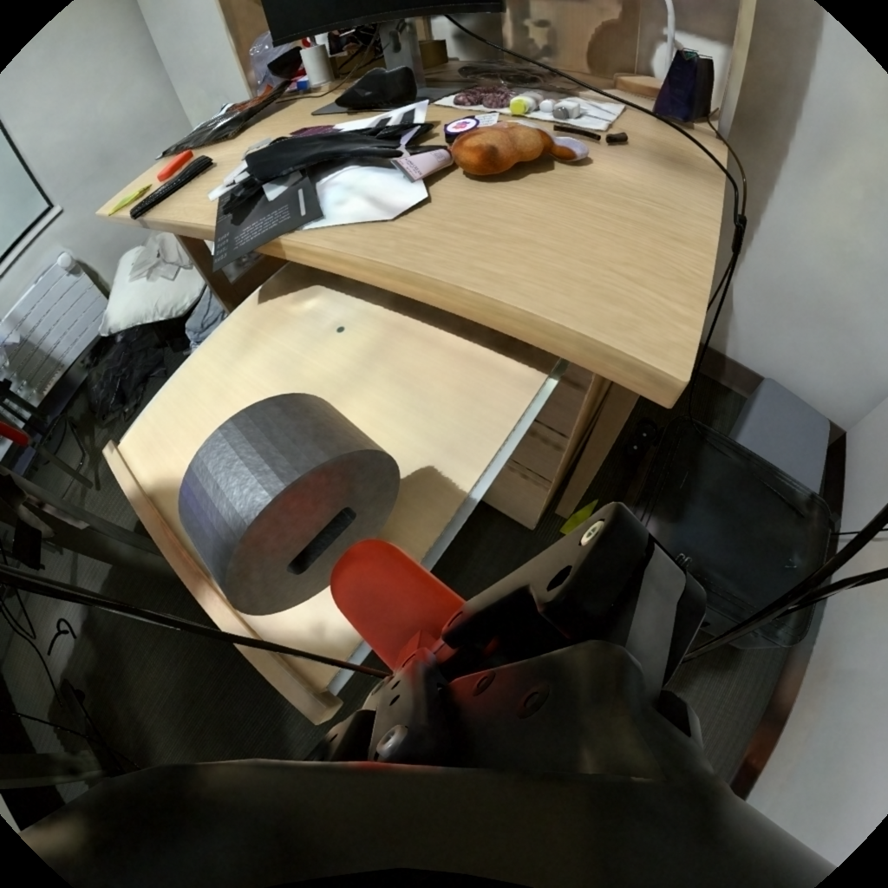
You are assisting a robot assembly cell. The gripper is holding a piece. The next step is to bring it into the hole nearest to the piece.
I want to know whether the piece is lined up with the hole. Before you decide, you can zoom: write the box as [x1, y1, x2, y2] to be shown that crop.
[250, 460, 450, 660]
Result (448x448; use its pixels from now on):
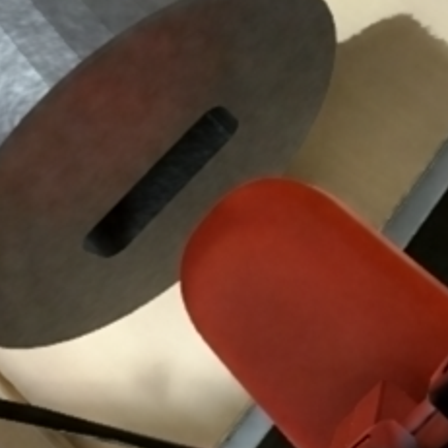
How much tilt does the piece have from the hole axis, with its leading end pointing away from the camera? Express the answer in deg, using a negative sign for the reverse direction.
+1
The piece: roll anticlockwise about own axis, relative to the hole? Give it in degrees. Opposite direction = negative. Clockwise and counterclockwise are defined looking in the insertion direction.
+8
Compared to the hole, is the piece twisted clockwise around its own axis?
no
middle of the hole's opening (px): (161,184)
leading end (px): (218,216)
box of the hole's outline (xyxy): [83, 107, 238, 257]
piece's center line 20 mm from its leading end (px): (285,285)
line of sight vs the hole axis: 64°
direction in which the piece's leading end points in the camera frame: [-0.73, -0.56, 0.40]
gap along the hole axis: 13 mm
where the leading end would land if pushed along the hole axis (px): (178,174)
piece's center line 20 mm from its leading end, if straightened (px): (286,284)
